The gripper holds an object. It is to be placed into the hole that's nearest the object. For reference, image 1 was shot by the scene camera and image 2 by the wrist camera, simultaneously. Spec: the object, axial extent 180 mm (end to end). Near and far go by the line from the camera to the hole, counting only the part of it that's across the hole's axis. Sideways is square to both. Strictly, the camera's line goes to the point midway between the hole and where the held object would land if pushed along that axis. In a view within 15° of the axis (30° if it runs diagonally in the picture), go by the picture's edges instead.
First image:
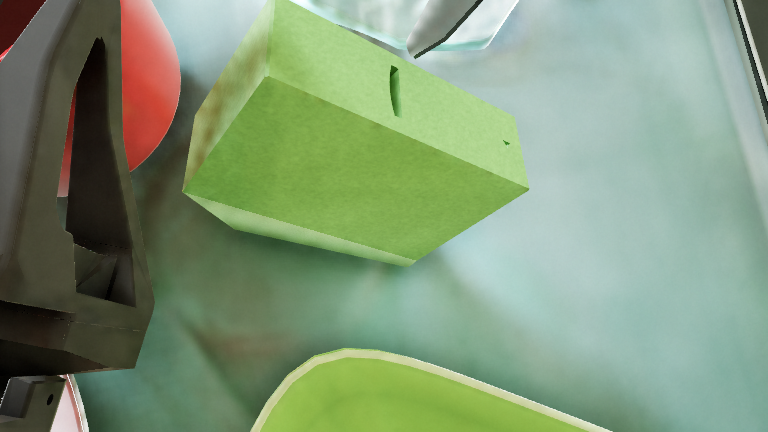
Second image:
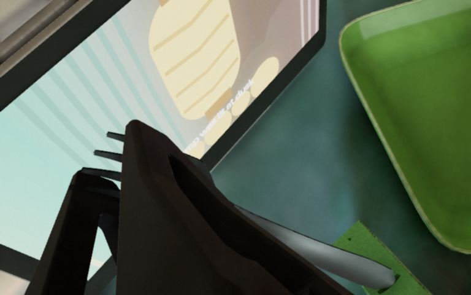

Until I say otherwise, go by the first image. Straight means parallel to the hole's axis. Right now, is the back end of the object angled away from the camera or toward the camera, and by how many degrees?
Away from the camera, 8 degrees

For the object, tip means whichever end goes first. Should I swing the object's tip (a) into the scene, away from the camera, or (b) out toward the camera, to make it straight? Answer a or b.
a

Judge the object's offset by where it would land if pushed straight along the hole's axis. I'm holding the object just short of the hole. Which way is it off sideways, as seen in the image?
Left.

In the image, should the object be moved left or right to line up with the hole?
Right

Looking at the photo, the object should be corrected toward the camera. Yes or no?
No

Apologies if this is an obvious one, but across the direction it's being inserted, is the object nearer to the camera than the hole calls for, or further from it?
nearer
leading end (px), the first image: (409, 49)
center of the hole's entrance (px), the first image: (395, 90)
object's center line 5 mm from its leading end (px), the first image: (425, 31)
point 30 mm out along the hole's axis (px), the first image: (485, 0)
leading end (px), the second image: (391, 283)
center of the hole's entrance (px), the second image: (389, 284)
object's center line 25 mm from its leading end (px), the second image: (367, 272)
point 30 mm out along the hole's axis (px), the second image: (369, 268)
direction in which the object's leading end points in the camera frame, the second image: [0.70, 0.40, 0.59]
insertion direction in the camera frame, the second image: [0.58, 0.49, 0.65]
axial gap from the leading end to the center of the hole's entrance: 13.5 mm
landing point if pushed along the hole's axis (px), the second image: (399, 290)
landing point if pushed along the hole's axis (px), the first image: (373, 87)

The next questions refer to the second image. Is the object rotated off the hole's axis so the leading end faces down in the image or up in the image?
up
